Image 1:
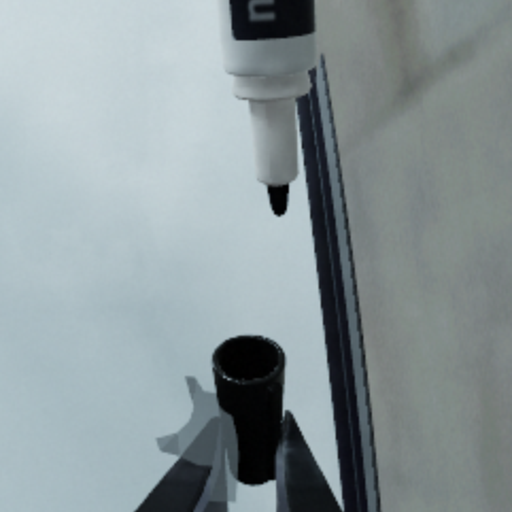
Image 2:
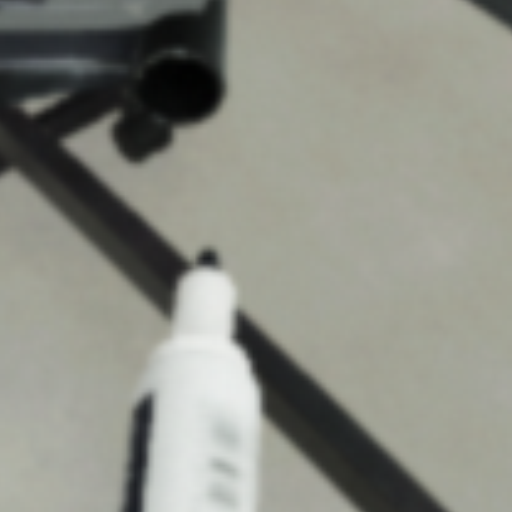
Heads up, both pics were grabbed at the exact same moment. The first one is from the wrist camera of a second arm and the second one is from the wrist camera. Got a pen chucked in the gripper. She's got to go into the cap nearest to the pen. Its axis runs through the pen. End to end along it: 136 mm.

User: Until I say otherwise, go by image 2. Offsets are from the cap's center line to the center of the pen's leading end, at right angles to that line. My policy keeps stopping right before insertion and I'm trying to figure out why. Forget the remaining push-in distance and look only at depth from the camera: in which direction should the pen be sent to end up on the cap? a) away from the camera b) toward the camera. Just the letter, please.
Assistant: b
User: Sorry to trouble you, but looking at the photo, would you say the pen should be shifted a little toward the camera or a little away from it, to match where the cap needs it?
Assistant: toward
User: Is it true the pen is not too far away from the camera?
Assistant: No
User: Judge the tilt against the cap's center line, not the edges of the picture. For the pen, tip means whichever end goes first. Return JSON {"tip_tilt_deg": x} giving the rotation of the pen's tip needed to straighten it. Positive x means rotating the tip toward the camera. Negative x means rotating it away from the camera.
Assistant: {"tip_tilt_deg": 4}
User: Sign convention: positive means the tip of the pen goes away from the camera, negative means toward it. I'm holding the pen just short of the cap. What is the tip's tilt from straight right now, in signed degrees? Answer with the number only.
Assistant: 4
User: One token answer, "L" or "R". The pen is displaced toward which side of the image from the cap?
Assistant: R
